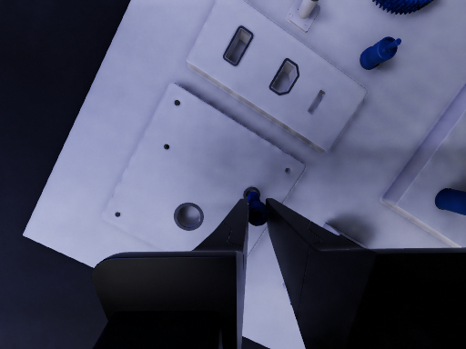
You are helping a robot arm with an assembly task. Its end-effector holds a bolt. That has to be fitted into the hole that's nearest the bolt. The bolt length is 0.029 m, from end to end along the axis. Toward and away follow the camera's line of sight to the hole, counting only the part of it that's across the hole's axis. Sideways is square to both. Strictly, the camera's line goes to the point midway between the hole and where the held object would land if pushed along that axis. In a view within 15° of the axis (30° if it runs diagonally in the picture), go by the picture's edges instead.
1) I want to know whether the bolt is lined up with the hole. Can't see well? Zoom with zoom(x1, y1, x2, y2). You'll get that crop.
zoom(190, 160, 290, 260)
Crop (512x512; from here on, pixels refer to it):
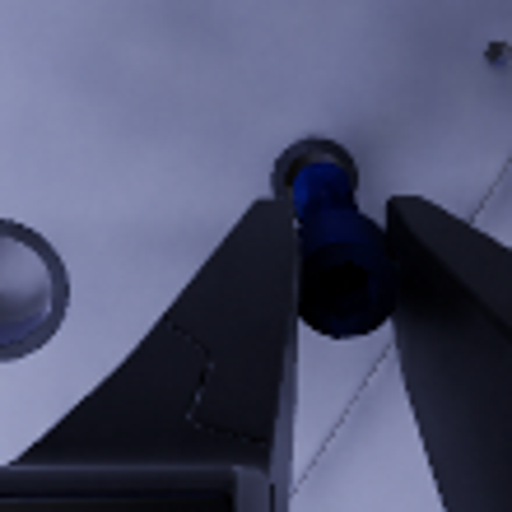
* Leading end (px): [321, 186]
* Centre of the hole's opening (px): [314, 180]
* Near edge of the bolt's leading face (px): [308, 162]
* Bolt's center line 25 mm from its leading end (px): [342, 275]
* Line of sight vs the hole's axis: 18°
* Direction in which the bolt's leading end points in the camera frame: [0.01, -0.29, 0.96]
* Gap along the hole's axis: 2.9 mm
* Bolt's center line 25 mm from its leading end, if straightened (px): [355, 248]
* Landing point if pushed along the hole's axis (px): [318, 180]
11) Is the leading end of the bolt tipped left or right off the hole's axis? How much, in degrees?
Right, 6°
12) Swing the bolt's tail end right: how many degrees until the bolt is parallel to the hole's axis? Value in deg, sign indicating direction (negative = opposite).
6
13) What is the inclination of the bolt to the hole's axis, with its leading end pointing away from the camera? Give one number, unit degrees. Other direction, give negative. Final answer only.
-5
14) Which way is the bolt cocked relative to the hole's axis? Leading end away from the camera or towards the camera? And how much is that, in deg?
Towards, 5°
